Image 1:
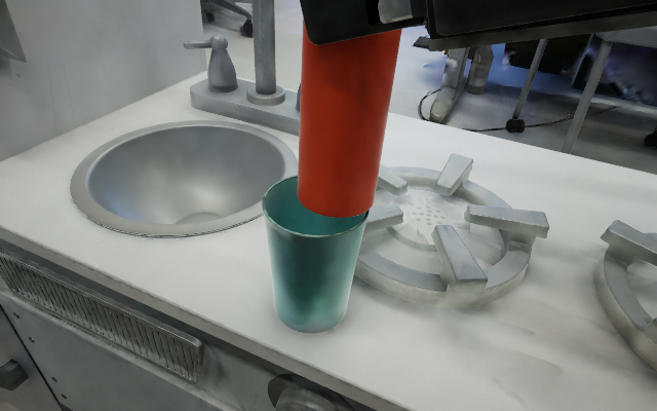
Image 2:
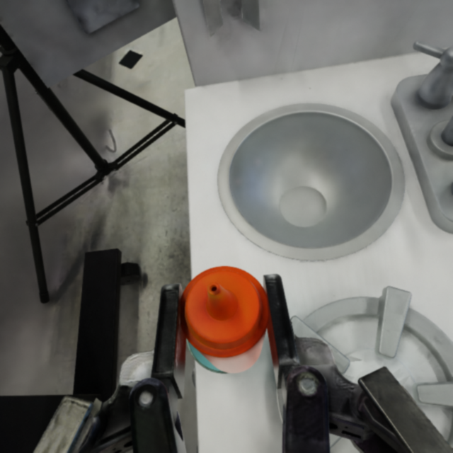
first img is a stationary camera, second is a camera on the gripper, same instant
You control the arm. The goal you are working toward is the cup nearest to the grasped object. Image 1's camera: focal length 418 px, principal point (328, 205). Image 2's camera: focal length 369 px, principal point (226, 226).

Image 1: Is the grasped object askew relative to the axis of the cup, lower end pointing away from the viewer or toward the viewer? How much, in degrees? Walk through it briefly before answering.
Lower end at (335, 197)
50 mm back along its center line: (346, 84)
If it were straight, that would be at (345, 87)
The difference has a component of 3.3 px away from the viewer
At about 0.96 px/mm, that's 3.3 / 0.96 = 3.4 mm
Its top leans asin(3.4 / 50) = 4° that way, so its lower end points toward the viewer
Answer: toward, 4 degrees
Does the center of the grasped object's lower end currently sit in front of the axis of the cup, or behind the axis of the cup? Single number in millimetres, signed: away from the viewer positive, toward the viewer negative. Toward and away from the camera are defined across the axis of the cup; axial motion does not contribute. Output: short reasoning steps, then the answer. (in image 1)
Lower end at (335, 197), cup at (316, 202)
Gap along the axis ≈ 2.0 mm
Pushed straight in, it lands at (335, 200)
Its miss has a component of 2.6 px away from the viewer
Scale that way ≈ 1.32 px/mm
Offset = 2.6 / 1.32 = 2.0 mm
Answer: 2.0
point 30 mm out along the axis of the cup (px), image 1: (319, 141)
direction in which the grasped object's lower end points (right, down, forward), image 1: [-0.07, 0.84, 0.53]
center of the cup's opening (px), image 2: (224, 331)
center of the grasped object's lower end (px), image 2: (233, 342)
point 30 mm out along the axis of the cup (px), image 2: (216, 322)
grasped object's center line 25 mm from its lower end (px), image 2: (231, 335)
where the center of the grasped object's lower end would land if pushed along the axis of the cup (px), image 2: (233, 342)
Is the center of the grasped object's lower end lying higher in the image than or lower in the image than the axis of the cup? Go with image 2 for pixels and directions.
lower
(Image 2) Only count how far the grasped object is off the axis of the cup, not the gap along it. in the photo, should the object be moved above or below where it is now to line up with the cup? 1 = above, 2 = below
1
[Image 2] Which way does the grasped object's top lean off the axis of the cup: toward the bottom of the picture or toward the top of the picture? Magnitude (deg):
up, 1 degree
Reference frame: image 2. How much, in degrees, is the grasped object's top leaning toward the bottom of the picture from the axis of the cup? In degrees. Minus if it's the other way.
-1
